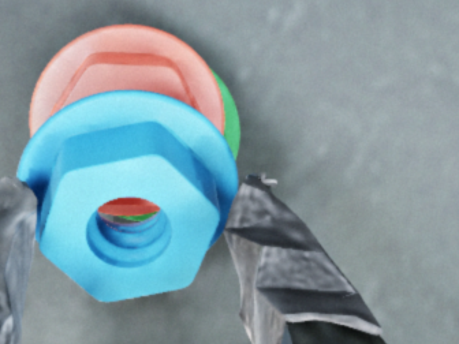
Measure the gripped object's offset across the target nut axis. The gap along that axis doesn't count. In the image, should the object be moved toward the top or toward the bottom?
Top
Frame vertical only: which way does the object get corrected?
Toward the top
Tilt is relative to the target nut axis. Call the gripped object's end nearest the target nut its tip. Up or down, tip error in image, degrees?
Up 16.0°
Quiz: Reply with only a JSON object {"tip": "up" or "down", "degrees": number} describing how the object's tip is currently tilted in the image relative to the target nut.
{"tip": "up", "degrees": 16.0}
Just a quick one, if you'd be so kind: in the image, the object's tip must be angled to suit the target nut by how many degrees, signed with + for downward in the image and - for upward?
+16.0°
